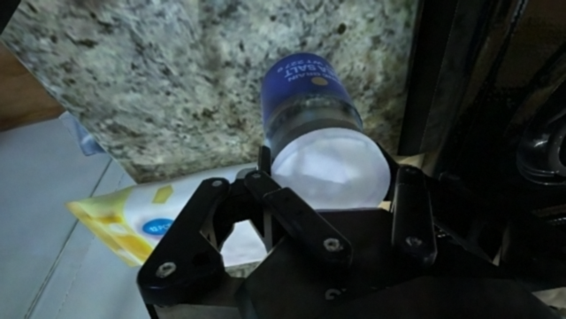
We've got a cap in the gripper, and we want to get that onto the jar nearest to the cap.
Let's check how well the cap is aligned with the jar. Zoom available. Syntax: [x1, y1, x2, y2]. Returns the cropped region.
[230, 100, 430, 300]
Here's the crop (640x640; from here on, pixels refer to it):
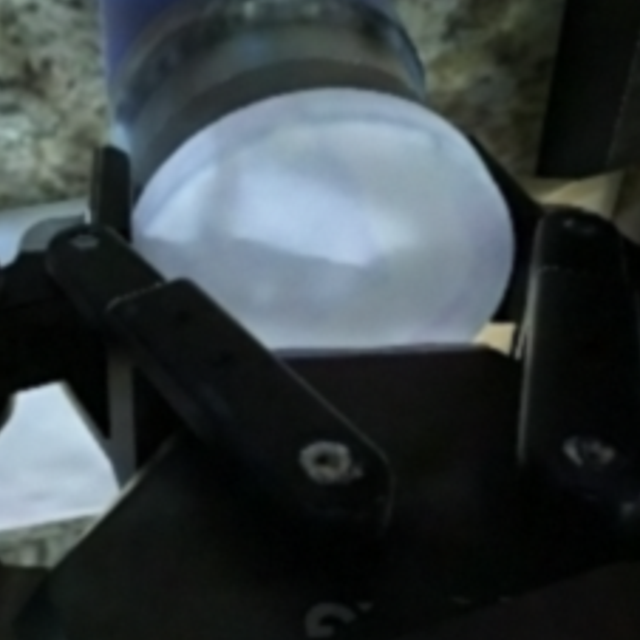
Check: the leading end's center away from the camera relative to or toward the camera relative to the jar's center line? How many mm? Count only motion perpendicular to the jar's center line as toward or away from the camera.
2.9 mm away
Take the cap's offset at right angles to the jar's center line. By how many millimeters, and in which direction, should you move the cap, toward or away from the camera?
2.9 mm toward the camera
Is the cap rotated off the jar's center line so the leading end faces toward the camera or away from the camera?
Away
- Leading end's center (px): [307, 251]
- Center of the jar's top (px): [285, 185]
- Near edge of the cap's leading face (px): [258, 97]
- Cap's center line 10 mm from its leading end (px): [318, 288]
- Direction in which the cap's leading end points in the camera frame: [-0.05, -0.56, 0.82]
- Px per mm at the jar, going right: 5.3
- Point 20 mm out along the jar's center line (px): [310, 264]
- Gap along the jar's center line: 14.8 mm
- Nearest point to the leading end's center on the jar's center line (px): [303, 241]
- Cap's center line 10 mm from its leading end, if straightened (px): [321, 295]
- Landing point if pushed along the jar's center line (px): [289, 194]
